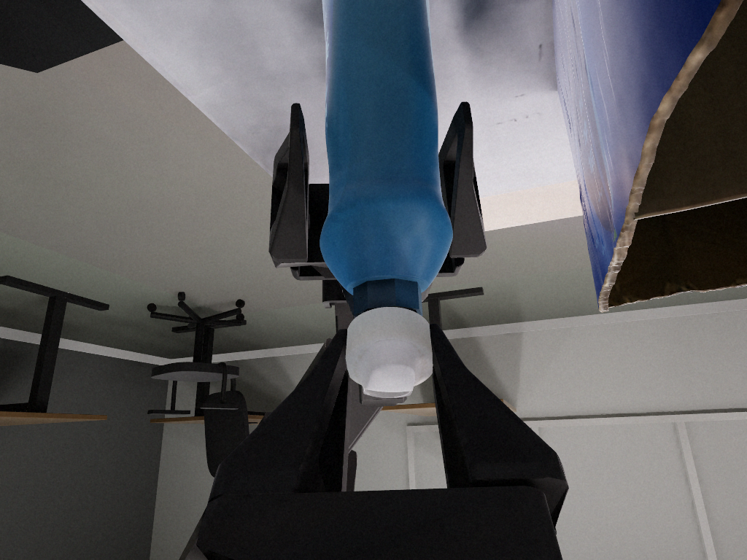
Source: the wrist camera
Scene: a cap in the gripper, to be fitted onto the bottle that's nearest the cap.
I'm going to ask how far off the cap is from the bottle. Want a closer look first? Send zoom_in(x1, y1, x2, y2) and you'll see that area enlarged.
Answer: zoom_in(320, 300, 450, 430)
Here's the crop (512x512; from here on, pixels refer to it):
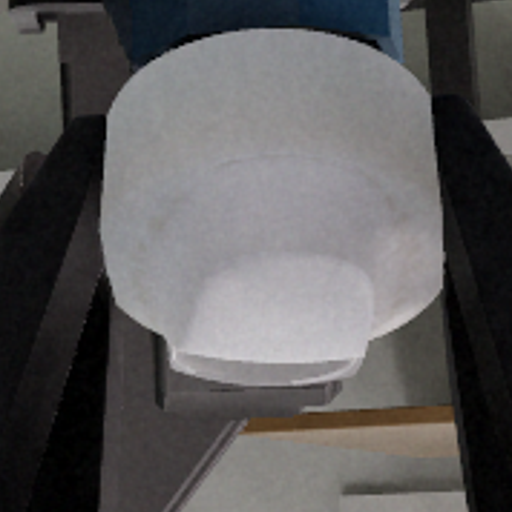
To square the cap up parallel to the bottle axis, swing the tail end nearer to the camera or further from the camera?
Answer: further
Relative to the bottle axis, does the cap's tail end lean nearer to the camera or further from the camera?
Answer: nearer
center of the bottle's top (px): (269, 62)
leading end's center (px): (272, 138)
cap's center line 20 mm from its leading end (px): (276, 319)
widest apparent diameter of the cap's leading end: 333 px
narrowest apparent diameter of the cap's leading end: 206 px
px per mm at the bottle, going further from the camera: 2.6
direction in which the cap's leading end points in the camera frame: [0.01, -0.71, 0.70]
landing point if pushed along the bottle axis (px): (268, 61)
